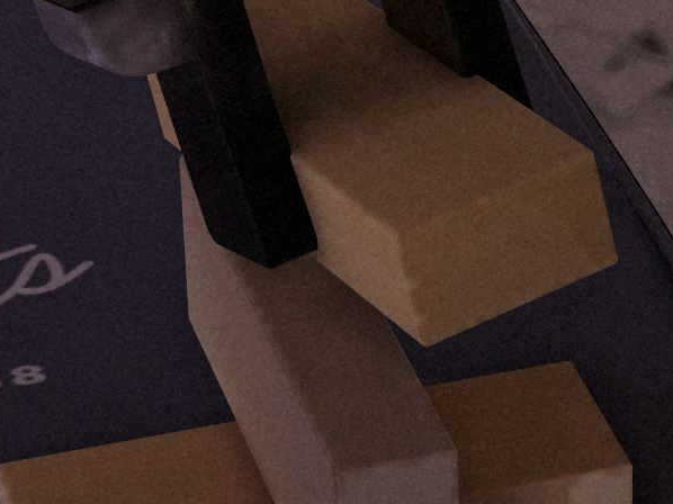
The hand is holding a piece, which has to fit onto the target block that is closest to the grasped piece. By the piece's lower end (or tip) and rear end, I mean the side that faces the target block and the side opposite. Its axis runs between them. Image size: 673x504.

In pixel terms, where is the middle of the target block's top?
[310, 292]

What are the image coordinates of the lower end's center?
[379, 198]

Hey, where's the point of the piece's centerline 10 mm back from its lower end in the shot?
[360, 124]

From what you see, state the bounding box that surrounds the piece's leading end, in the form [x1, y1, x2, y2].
[163, 65, 621, 350]

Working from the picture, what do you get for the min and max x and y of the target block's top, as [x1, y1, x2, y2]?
[188, 141, 446, 464]

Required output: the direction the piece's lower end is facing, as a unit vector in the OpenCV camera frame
[0.23, 0.88, 0.42]

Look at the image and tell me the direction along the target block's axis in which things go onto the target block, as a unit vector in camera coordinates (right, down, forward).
[0.03, 0.87, 0.49]

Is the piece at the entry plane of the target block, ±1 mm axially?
no

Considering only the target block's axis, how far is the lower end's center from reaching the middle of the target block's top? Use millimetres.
14.4 mm

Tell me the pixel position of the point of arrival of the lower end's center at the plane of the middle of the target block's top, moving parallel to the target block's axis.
[383, 300]

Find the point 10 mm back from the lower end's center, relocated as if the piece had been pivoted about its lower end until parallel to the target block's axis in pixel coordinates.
[377, 125]

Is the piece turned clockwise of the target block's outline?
No.

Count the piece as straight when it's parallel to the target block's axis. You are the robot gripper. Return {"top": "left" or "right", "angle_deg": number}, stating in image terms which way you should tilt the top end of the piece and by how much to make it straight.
{"top": "right", "angle_deg": 11}

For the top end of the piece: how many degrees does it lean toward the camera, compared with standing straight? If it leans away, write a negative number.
-5°

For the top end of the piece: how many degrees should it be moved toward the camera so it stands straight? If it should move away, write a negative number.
+5°

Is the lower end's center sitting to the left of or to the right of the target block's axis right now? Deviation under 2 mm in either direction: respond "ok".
right

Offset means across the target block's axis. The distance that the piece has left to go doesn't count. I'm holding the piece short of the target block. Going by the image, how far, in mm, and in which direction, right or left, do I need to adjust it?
8.8 mm, left

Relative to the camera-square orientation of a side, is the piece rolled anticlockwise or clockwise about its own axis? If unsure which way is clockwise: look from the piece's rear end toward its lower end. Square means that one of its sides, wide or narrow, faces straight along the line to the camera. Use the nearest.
anticlockwise

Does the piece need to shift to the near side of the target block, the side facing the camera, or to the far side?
far

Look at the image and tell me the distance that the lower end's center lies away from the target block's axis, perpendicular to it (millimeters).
9.1 mm
